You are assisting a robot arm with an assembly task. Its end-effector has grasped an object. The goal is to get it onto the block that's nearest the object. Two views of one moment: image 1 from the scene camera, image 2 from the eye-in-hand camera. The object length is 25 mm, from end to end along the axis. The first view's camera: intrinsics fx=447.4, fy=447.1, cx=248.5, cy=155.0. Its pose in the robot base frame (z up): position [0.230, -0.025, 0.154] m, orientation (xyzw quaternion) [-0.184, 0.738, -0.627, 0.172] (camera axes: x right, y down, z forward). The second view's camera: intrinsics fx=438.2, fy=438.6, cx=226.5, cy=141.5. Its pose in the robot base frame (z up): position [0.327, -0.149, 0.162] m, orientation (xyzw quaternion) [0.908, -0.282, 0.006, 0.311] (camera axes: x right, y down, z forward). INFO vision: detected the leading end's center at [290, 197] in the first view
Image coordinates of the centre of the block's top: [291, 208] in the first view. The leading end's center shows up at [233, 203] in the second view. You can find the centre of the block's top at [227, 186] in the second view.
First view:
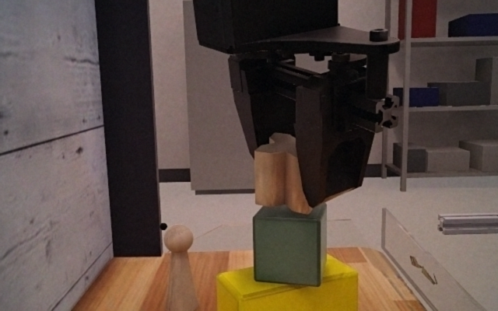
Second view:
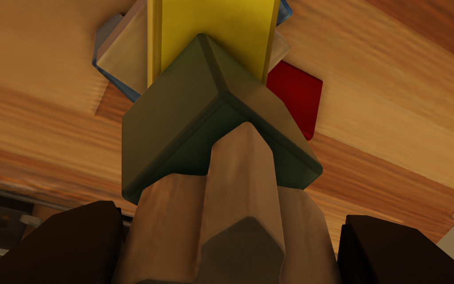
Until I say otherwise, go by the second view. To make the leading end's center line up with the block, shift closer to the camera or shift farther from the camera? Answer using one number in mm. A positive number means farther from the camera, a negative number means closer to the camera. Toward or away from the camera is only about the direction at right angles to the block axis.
0
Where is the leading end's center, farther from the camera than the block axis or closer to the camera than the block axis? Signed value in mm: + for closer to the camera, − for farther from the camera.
0
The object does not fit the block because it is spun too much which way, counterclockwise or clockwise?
clockwise
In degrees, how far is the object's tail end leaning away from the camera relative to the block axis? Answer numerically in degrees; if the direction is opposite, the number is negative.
-9
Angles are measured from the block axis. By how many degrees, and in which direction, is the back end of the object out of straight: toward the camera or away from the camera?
9°, toward the camera
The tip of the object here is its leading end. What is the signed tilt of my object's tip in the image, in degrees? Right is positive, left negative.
11°
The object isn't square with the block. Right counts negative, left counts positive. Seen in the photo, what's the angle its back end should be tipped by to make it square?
-11°
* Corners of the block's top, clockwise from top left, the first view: [266, 198], [327, 201], [320, 219], [251, 216]
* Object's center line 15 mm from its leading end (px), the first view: [291, 166]
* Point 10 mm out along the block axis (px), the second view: [237, 222]
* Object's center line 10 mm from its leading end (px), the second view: [232, 240]
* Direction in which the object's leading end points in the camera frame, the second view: [0.03, -0.47, 0.88]
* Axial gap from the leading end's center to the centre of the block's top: 5 mm
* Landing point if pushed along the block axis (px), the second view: [227, 185]
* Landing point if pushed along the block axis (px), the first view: [290, 208]
